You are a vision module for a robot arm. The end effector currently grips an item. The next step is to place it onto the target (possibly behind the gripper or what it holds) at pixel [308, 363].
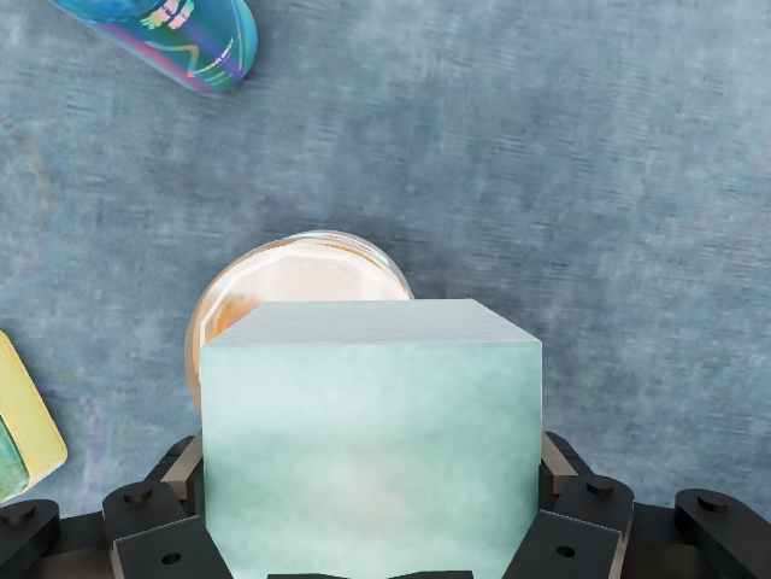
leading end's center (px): [369, 404]
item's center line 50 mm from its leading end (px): [370, 465]
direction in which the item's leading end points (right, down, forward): [-0.03, -0.09, 1.00]
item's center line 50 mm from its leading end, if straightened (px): [368, 481]
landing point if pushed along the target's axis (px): [370, 400]
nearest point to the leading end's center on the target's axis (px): [306, 366]
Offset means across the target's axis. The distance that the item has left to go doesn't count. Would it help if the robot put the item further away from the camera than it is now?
No
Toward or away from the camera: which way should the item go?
Toward the camera
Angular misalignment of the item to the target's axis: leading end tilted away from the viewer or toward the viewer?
away
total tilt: 4.8°
